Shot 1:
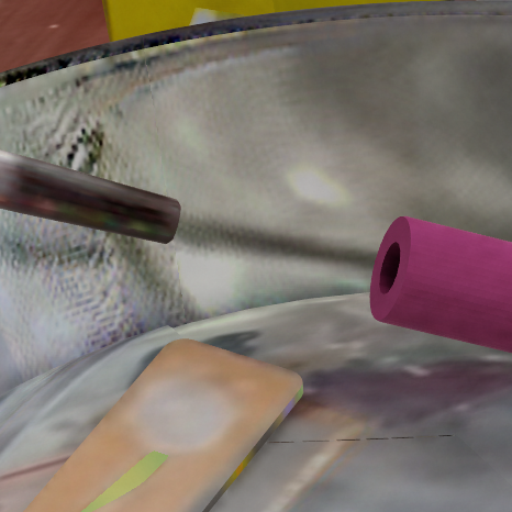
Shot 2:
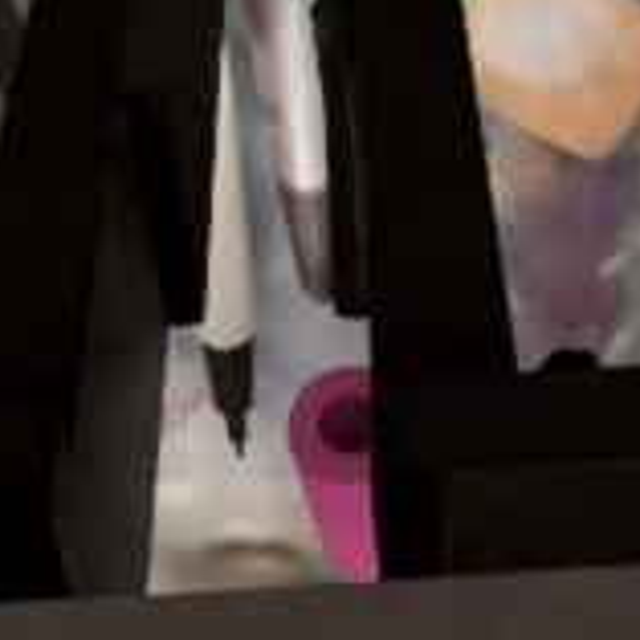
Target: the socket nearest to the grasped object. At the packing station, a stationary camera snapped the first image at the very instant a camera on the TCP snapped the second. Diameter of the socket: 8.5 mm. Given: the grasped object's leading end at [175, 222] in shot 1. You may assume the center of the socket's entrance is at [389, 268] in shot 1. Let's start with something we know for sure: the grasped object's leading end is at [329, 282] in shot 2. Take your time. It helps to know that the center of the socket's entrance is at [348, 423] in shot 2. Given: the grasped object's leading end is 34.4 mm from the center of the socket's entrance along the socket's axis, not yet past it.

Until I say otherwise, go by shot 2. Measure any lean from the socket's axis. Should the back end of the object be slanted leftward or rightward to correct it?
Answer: It should be slanted leftward.
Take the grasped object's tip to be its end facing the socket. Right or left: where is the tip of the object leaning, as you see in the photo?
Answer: left
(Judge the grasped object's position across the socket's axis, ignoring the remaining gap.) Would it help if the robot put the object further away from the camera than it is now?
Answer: No
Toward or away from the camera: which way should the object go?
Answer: Toward the camera
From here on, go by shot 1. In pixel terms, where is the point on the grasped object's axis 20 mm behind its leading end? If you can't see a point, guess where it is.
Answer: [50, 191]
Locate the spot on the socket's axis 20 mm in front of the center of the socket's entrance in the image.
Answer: [268, 239]
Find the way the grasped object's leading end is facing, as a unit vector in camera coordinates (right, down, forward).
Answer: [0.97, 0.23, 0.11]
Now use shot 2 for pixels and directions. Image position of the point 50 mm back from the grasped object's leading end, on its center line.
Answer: [293, 31]
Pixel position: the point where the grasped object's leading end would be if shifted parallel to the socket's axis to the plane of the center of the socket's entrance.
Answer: [361, 409]
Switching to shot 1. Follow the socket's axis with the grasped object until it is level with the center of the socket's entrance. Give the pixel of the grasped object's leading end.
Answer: [383, 273]
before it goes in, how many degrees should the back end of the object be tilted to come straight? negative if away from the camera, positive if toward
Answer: +3.0°
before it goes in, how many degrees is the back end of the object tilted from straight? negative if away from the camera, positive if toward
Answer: -3.0°
